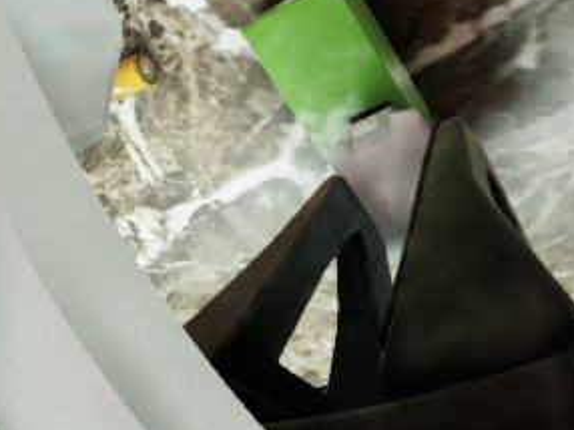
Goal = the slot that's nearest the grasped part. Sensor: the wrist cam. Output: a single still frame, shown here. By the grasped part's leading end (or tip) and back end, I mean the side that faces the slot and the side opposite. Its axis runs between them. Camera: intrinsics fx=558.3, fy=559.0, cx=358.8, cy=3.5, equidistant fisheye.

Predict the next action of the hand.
Move the grasped part 3.0 mm farther from the camera. Then guide it straight in.
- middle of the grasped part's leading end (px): (374, 117)
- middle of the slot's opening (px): (373, 116)
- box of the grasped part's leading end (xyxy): [353, 104, 395, 129]
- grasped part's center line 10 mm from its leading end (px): (368, 135)
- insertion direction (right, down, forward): [0.16, -0.25, 0.96]
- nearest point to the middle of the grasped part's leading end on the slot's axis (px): (370, 127)
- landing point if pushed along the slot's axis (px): (377, 106)
